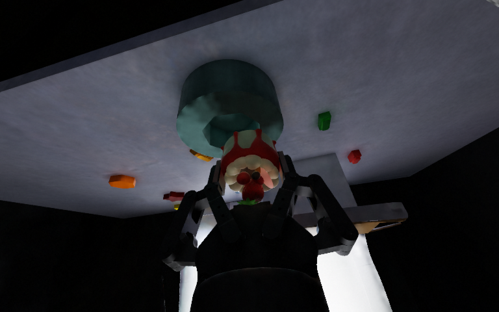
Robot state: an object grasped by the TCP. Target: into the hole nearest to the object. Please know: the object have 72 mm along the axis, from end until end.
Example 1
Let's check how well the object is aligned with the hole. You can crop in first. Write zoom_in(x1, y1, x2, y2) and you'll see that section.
zoom_in(180, 70, 330, 220)
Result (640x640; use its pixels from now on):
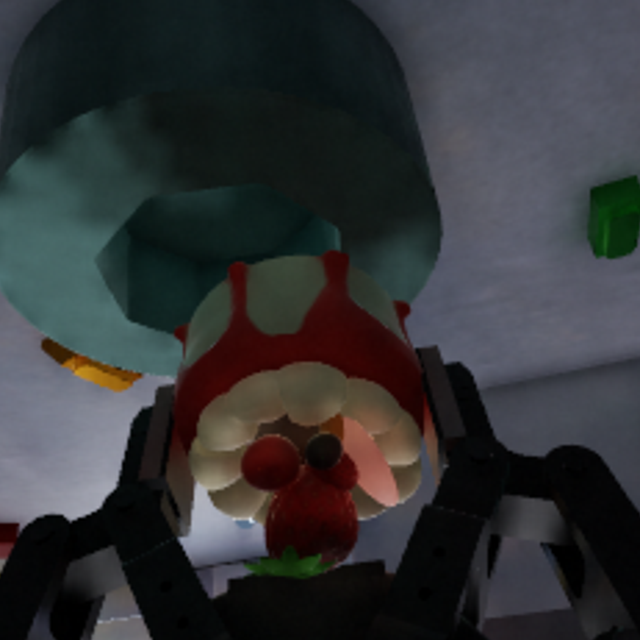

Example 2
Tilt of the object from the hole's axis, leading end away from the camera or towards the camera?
away

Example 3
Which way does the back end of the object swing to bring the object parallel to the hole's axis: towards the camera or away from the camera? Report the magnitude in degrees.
18.3° away

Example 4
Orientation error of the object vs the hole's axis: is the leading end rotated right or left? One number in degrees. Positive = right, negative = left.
1.9

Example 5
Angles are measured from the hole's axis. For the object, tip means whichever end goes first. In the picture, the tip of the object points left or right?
right

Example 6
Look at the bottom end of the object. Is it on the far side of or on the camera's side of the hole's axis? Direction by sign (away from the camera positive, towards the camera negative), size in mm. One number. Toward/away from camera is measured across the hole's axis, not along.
13.0

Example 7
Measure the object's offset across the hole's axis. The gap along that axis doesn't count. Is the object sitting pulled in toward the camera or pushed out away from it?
Pushed out away from the camera, 13.0 mm.

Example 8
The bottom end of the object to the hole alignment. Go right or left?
left

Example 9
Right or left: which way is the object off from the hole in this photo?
It's off to the right.
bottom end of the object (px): [293, 350]
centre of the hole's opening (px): [222, 274]
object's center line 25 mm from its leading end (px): [299, 413]
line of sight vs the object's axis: 41.0°
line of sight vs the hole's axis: 52.7°
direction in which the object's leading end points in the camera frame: [-0.06, -0.67, 0.74]
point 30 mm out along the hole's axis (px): [227, 365]
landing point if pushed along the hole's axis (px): [287, 296]
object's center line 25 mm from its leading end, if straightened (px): [302, 429]
